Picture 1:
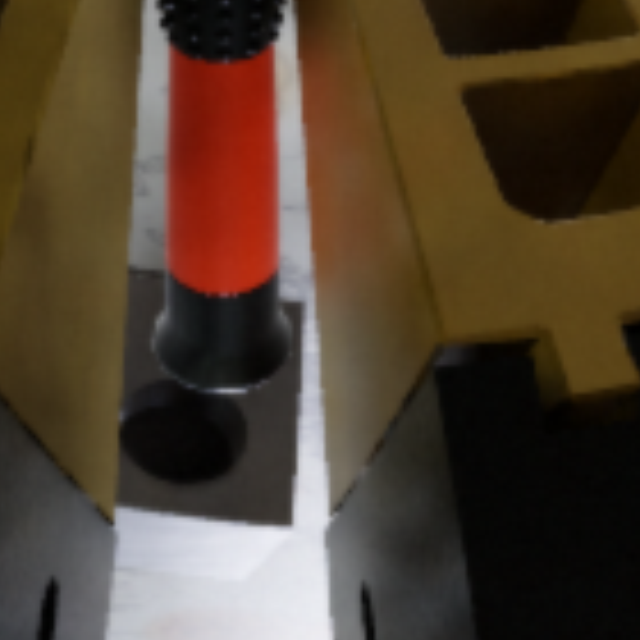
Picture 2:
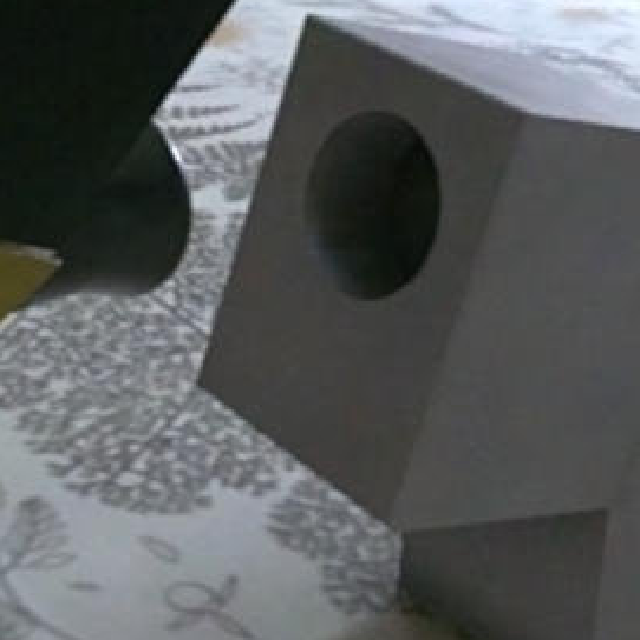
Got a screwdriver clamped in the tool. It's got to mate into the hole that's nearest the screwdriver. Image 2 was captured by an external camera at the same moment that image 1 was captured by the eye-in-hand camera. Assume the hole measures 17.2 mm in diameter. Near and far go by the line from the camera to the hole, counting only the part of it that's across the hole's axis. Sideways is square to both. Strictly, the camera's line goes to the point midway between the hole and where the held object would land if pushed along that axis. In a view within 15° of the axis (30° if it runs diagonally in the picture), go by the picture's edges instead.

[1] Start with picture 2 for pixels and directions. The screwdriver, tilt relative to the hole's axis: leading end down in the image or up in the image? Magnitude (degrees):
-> 14° up
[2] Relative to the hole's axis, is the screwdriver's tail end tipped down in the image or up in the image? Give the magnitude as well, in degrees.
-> 14° down
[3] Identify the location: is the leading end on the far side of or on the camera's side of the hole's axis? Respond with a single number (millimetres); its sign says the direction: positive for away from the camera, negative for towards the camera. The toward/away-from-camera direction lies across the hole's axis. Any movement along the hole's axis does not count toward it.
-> 0
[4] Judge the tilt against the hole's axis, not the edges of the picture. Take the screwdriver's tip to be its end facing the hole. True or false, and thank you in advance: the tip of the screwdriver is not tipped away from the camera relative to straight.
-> False
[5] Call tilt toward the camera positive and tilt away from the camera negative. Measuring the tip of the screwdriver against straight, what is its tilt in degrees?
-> -8°
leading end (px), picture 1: [222, 347]
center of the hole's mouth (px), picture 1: [183, 429]
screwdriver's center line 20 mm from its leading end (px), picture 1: [222, 238]
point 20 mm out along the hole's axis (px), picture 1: [210, 374]
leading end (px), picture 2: [128, 195]
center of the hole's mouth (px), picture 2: [369, 205]
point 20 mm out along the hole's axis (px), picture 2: [196, 191]
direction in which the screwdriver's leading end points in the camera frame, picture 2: [0.61, -0.19, 0.77]
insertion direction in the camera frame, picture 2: [0.71, 0.06, 0.70]
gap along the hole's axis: 26 mm
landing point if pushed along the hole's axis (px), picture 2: [364, 213]
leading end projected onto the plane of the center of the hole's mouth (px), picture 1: [185, 424]
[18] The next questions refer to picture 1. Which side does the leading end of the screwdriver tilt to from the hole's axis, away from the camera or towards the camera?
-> towards
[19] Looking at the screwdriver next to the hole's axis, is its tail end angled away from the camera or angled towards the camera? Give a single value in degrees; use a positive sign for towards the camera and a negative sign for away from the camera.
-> -8
